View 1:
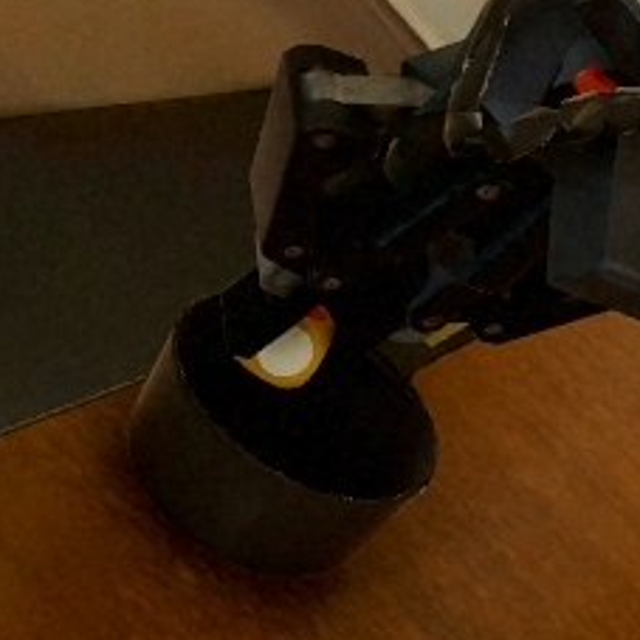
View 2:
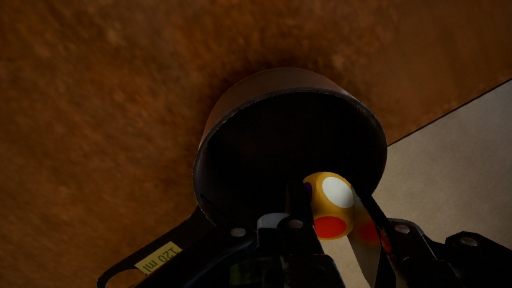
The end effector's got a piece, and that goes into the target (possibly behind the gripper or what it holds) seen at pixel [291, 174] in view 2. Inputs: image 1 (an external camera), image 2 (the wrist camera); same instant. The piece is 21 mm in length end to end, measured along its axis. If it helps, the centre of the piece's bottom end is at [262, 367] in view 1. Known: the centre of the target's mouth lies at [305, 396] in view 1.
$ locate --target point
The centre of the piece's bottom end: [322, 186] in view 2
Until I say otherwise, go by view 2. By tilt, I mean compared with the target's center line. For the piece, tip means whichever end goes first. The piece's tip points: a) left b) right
b

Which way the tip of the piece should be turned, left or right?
It should be turned to the left.

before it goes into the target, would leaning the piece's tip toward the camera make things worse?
yes

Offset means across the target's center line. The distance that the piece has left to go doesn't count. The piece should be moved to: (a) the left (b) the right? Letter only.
a

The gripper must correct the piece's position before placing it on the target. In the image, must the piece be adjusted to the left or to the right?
To the left

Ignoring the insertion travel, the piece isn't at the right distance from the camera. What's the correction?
Bring it closer to the camera.

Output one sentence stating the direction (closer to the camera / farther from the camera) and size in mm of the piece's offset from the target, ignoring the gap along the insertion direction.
The piece is 10 mm farther from the camera.
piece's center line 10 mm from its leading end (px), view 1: [281, 337]
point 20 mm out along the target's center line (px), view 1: [342, 346]
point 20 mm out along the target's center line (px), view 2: [300, 204]
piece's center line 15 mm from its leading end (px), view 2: [326, 214]
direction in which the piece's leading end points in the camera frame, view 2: [0.03, -0.69, 0.73]
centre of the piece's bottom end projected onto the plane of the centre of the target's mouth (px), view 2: [321, 183]
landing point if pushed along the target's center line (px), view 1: [257, 373]
